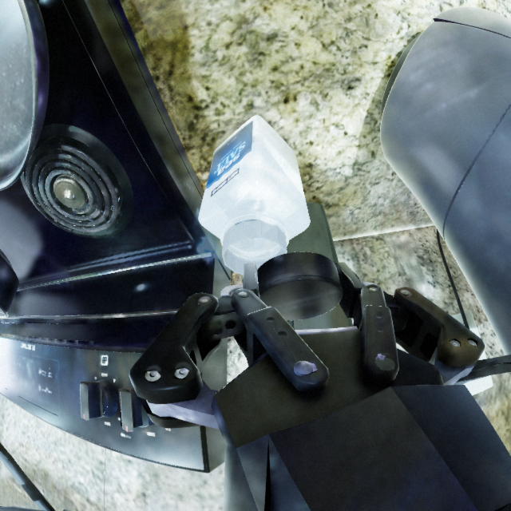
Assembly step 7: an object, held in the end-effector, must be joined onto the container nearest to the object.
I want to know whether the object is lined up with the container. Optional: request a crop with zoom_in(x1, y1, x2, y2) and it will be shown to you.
zoom_in(170, 100, 440, 370)
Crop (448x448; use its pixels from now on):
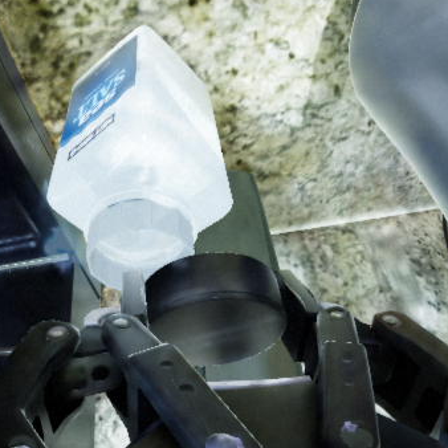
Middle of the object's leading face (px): (209, 295)
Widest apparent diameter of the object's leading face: 138 px
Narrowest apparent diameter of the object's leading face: 76 px
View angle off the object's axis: 58°
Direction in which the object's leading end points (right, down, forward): [-0.01, -0.79, 0.61]
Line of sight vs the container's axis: 52°
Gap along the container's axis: 25.5 mm
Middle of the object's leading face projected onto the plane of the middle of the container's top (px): (203, 245)

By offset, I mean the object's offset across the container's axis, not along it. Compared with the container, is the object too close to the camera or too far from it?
Too close

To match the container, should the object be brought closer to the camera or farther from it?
Farther
